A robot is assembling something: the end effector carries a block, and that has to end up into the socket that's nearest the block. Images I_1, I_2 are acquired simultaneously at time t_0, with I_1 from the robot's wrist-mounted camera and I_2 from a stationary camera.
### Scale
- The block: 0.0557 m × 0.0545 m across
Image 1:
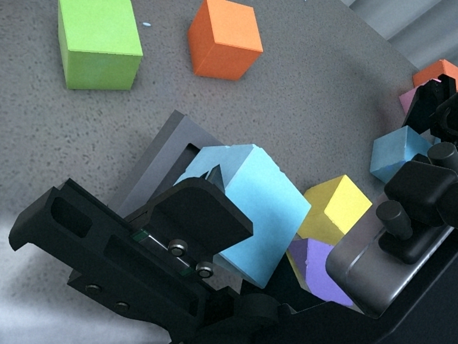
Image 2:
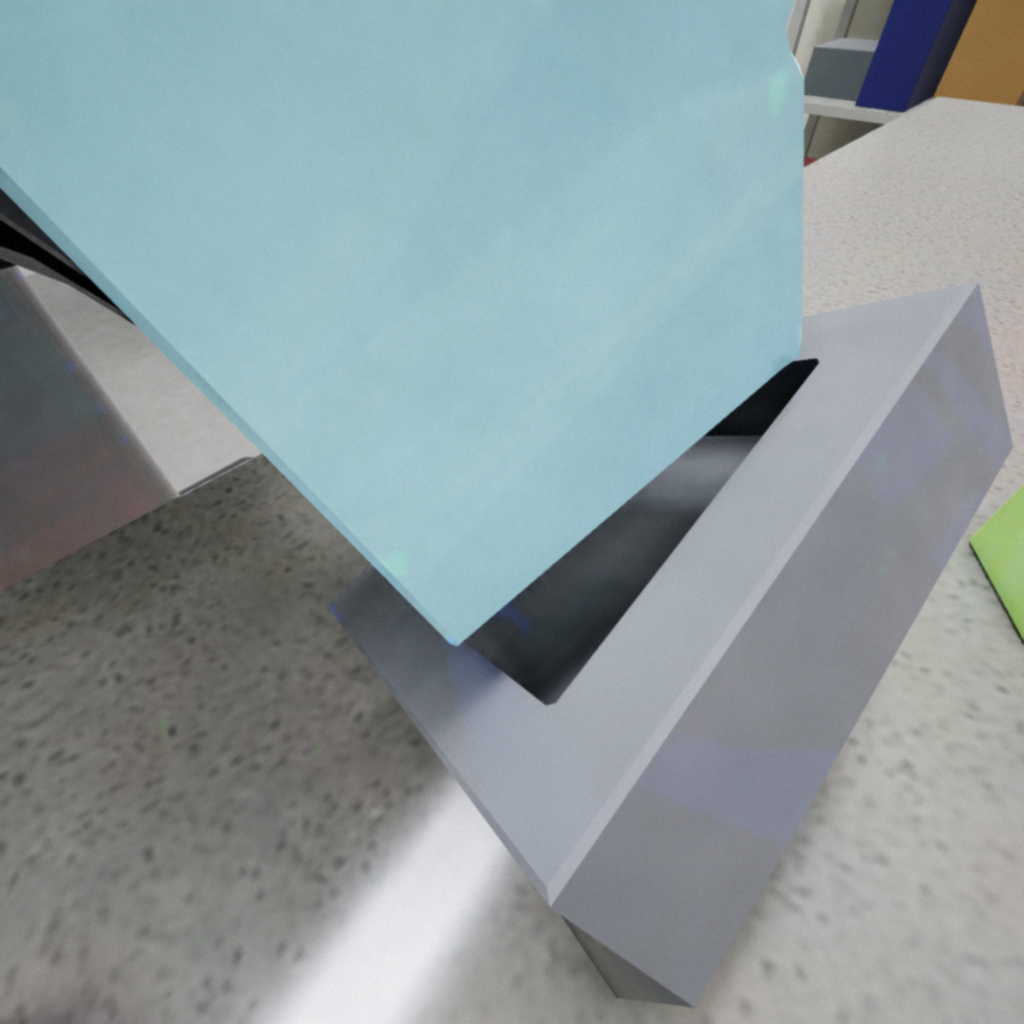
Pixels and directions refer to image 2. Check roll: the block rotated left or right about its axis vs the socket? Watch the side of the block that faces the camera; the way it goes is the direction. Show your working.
Across its leading end, its midline runs from (368, 525) to (644, 310)
Matched to the socket, that would run from (383, 541) to (621, 306)
So it's rolled about 11° left
Answer: Left
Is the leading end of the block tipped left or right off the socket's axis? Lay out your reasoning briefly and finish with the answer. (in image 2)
Leading end at (514, 411)
30 mm back along its center line: (416, 208)
If it were straight, that would be at (379, 226)
The difference has a component of 37.2 px right
At about 8.5 px/mm, that's 37.2 / 8.5 = 4.4 mm
Its back end leans asin(4.4 / 30) = 8° that way, so its leading end points left
Answer: Left
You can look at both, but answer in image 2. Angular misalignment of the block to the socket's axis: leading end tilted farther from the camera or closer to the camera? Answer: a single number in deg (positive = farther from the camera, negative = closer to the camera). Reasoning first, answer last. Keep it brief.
If it were straight, the block would be seen about 73° from end-on
It's seen about 56° from end-on
Its back end leans 73 - 56 = 17° closer to the camera, so its leading end points farther from the camera
Answer: 17
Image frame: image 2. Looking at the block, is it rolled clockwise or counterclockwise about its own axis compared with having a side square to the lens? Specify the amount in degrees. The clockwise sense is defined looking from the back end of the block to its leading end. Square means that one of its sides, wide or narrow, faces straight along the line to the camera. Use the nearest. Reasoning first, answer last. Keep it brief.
Across its leading end, its midline runs from (368, 525) to (644, 310)
Square to the camera, that would run from (357, 490) to (681, 328)
So it's rolled about 20° counterclockwise
Answer: Counterclockwise, 20°
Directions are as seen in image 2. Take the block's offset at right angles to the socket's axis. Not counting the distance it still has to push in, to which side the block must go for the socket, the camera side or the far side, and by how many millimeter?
To the far side, 2.3 mm.
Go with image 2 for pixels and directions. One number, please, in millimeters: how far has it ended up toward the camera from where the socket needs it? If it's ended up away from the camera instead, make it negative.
+2.3 mm
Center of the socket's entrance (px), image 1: (196, 197)
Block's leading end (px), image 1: (206, 203)
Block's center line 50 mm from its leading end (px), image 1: (251, 215)
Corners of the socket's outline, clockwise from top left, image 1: (189, 142), (248, 183), (203, 246), (138, 214)
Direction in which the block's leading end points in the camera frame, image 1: [-0.56, -0.04, 0.83]
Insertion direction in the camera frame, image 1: [-0.39, -0.33, 0.86]
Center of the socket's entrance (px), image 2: (559, 489)
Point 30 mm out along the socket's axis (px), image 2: (449, 339)
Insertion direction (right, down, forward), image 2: [0.57, 0.70, 0.43]
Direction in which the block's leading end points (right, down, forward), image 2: [0.37, 0.63, 0.69]
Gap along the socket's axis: 16.3 mm
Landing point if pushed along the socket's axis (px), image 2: (570, 489)
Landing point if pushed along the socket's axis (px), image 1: (198, 194)
